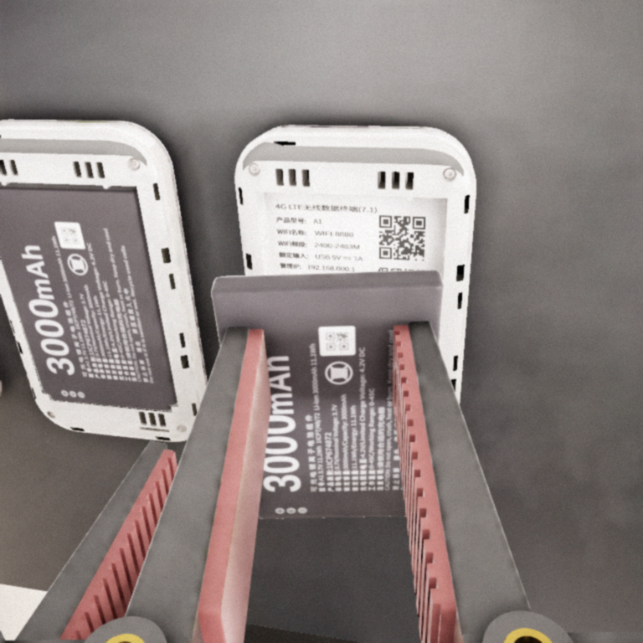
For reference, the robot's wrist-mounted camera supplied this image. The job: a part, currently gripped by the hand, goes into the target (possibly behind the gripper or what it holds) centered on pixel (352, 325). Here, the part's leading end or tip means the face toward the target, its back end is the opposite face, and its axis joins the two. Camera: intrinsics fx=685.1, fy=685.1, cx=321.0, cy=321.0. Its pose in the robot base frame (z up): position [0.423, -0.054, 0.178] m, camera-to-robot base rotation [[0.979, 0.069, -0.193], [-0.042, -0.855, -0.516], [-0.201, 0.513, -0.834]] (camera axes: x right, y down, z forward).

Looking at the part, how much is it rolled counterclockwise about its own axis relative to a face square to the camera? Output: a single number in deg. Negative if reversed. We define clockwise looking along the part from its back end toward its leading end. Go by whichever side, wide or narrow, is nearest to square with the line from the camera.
1
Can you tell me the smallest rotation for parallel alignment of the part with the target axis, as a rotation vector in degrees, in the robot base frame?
[-6, -11, 0]
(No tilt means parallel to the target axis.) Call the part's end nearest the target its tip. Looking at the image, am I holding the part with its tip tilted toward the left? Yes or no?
Yes
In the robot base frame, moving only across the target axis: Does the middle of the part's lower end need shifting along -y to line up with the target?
no
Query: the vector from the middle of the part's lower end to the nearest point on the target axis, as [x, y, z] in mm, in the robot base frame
[-0.1, 2.8, 0.0]
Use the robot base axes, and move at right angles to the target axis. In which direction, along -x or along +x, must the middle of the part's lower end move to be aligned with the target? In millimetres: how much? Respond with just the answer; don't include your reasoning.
0 mm
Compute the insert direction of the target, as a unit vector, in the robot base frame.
[0.00, 0.00, -1.00]
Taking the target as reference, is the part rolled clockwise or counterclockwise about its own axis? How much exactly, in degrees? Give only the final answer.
clockwise, 1°
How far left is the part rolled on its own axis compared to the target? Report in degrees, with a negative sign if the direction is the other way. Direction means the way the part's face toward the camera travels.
-1
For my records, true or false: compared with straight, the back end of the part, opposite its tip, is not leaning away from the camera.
False
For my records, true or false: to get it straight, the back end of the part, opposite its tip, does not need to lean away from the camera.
True
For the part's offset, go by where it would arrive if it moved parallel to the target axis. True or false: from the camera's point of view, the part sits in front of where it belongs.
False
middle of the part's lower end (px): [332, 400]
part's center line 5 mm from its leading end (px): [332, 415]
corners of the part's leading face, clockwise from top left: [213, 274], [440, 267], [423, 497], [250, 500]
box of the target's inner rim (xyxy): [254, 189, 449, 440]
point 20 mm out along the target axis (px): [339, 364]
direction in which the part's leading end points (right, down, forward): [0.01, -0.61, 0.80]
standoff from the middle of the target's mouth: 32 mm
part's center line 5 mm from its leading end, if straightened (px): [328, 413]
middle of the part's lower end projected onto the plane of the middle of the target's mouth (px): [353, 333]
